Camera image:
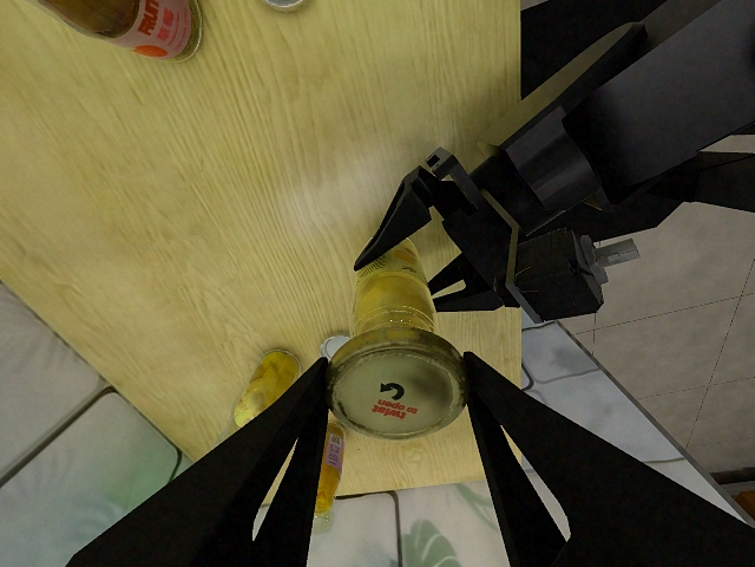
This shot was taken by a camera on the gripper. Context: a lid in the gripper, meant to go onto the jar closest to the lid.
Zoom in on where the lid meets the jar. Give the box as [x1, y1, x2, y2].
[230, 180, 480, 430]
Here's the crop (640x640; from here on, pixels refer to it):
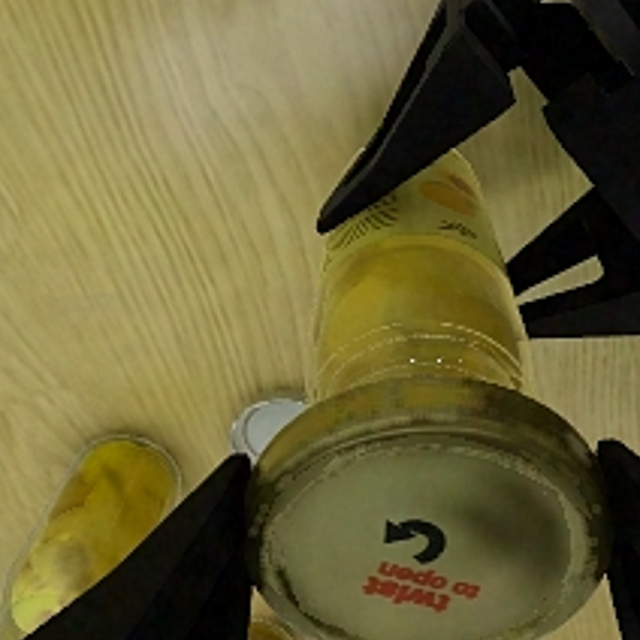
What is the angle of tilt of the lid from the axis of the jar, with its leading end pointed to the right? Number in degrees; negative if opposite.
-0.4
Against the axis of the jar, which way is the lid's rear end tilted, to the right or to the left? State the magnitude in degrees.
0.4° right
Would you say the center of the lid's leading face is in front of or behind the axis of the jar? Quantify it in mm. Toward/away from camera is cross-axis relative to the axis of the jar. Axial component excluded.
17.8 mm in front
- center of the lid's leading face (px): (424, 515)
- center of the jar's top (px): (422, 454)
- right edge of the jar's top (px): (543, 448)
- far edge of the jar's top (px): (427, 536)
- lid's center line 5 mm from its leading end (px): (426, 541)
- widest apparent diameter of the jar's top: 239 px
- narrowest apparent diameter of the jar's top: 178 px
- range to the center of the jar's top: 14.9 cm
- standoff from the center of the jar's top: 31.6 mm
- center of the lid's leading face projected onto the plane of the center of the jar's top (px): (416, 387)
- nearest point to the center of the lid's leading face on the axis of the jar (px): (430, 588)
